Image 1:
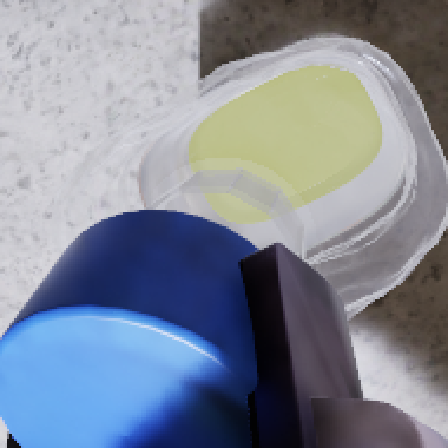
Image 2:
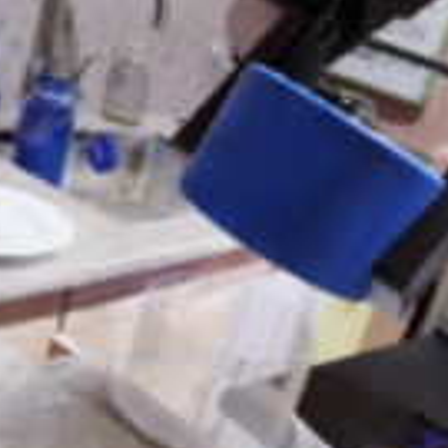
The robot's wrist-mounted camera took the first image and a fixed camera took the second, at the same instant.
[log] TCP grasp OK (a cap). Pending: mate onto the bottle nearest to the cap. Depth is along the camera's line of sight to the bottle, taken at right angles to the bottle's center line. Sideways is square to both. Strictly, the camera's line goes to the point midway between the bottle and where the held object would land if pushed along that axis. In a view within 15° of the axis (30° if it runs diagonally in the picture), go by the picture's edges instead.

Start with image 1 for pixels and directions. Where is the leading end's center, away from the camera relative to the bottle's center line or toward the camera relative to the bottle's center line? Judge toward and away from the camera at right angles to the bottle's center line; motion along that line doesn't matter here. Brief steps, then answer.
Image 1: leading end at (173, 316), bottle at (209, 277)
Image 2: leading end at (270, 242), bottle at (231, 313)
Let g be the gap along the axis, d the offset away from image 1's camera, and s the offset to the right in image 1
s ≈ -1.9 mm
In image 1 it looks 8.6 mm out along the axis: 0.35 g + 0.94 d + 0.02 s = 8.6
In image 2 it looks 15.1 mm out along the axis: 0.91 g + 0.05 d + 0.4 s = 15.1
Solving: g = 17.3 mm, d = 2.8 mm
Final answer: away

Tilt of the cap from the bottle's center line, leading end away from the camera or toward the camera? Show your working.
Leading end at (173, 316)
20 mm back along its center line: (140, 399)
If it were straight, that would be at (141, 367)
The difference has a component of 31.8 px away from the camera
At about 5.95 px/mm, that's 31.8 / 5.95 = 5.3 mm
Its tail end leans asin(5.3 / 20) = 15° that way, so its leading end points toward the camera
Final answer: toward

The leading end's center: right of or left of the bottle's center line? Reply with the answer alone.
left
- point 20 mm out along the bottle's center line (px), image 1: (188, 314)
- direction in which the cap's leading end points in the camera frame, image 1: [0.22, -0.38, 0.90]
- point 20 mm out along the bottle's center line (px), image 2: (260, 221)
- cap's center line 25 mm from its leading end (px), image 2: (343, 127)
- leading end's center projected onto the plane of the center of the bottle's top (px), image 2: (244, 321)
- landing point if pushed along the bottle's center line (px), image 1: (193, 283)

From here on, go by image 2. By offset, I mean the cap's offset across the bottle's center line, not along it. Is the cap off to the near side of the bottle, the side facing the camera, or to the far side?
near
